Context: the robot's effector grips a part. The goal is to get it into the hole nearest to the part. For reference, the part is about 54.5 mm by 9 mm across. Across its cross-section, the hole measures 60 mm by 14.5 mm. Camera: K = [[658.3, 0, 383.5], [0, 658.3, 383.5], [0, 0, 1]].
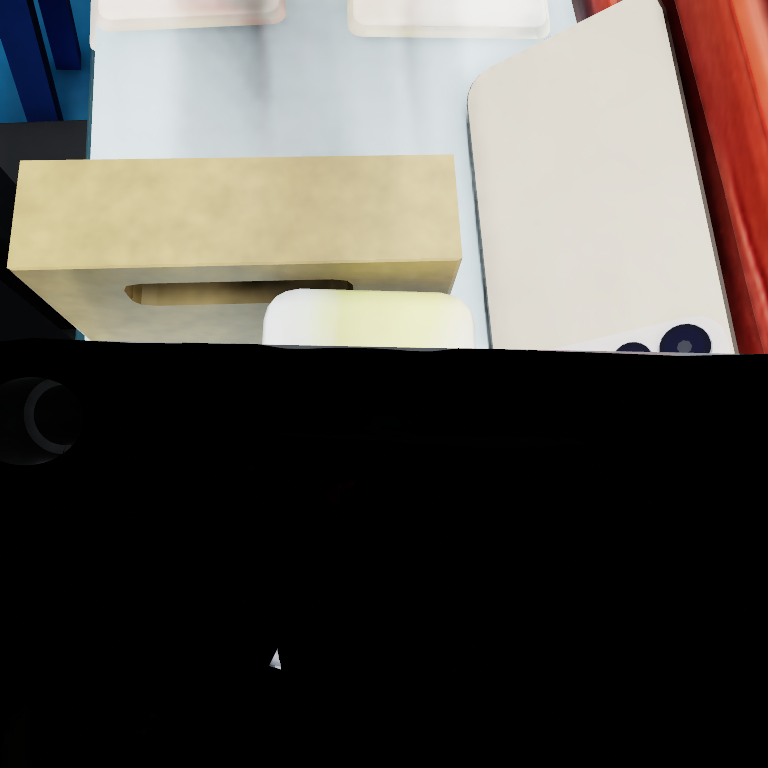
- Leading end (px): [370, 293]
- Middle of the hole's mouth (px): [241, 292]
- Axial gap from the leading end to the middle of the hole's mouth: 2.9 mm
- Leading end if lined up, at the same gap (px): [241, 303]
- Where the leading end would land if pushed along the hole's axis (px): [370, 283]
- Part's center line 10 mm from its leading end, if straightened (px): [372, 329]

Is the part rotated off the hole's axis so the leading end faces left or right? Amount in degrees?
Right, 3 deg

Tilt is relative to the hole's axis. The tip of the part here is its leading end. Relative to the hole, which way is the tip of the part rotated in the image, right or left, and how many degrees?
Right, 3 degrees

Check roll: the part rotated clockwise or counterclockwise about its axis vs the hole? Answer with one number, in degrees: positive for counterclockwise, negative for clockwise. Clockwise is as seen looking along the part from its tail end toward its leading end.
-1

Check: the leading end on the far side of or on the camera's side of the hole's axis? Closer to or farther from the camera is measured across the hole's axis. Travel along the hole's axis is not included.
Camera's side

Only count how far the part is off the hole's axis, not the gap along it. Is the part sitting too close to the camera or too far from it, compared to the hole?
Too close
